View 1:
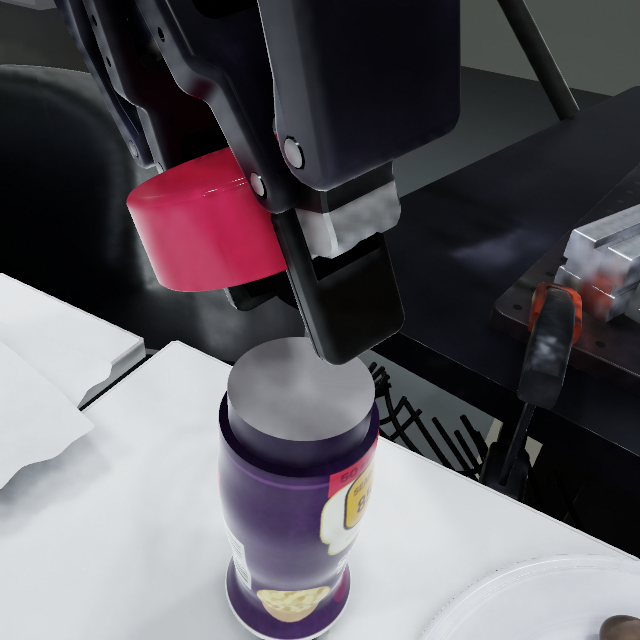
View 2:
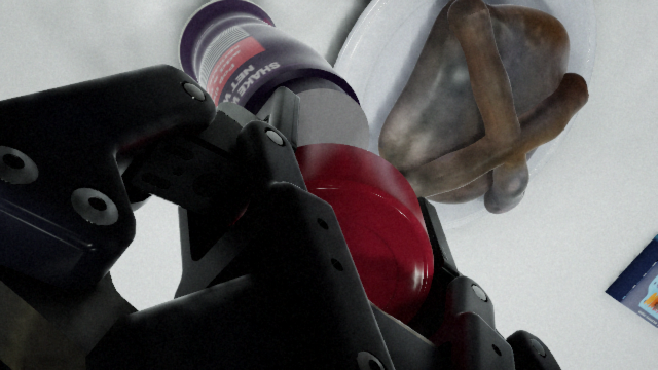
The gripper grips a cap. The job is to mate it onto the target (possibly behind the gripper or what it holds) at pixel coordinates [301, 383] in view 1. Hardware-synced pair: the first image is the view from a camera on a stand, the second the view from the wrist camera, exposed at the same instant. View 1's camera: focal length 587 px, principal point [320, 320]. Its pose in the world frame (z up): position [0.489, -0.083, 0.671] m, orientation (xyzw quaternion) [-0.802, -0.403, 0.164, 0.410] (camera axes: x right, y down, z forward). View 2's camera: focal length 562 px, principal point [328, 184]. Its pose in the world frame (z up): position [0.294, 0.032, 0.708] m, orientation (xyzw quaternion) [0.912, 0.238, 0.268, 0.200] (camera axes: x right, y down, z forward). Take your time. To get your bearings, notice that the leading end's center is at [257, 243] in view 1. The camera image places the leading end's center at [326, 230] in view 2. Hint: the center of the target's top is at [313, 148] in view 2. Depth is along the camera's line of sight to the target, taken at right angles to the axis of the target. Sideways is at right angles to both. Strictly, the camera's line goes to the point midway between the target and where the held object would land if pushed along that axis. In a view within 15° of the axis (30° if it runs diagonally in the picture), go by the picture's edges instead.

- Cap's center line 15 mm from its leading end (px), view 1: [237, 184]
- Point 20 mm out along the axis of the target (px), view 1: [305, 329]
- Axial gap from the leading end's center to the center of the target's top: 43 mm
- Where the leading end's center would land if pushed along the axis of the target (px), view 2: [274, 156]
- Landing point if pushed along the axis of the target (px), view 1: [257, 373]
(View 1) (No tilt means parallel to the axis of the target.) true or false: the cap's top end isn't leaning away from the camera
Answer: false
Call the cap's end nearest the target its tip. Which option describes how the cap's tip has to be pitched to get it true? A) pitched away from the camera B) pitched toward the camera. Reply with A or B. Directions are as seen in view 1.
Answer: A
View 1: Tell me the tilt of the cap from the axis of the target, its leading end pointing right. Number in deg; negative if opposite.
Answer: 19
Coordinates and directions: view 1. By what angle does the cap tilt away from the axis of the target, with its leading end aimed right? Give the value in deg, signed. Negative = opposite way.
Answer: 19
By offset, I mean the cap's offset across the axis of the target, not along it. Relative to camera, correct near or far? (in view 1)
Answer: Near
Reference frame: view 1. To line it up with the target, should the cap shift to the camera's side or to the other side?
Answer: the camera's side
